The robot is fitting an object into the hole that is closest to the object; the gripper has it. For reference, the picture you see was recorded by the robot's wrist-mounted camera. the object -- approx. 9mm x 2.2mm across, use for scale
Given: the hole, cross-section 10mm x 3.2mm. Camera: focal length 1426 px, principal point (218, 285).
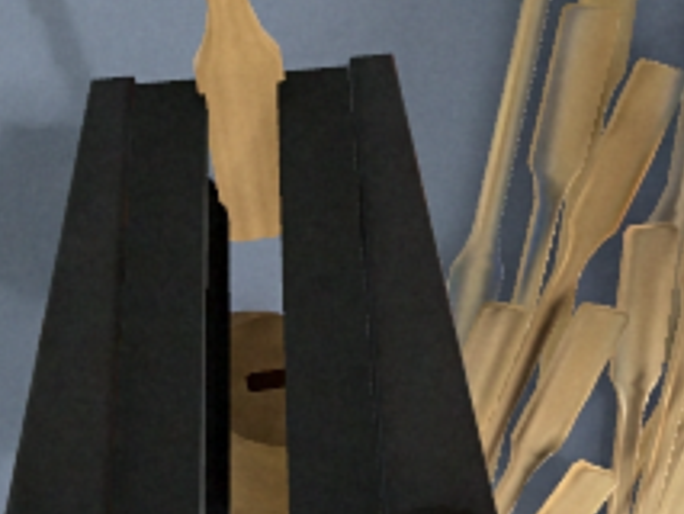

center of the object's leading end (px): (264, 230)
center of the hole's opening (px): (283, 377)
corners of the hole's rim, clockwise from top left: (244, 374), (317, 362), (322, 381), (248, 393)
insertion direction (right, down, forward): [0.02, 0.65, 0.76]
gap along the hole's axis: 29.3 mm
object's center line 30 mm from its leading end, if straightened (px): (265, 30)
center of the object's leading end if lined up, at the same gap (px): (285, 228)
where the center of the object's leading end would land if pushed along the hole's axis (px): (264, 379)
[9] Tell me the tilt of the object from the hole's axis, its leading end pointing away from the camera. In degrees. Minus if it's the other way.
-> 4
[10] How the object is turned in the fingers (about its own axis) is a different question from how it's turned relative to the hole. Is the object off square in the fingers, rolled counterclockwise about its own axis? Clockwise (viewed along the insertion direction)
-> yes
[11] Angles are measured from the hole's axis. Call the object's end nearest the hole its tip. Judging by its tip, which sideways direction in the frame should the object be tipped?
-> Left
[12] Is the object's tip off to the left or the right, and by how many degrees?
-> The right, 6°
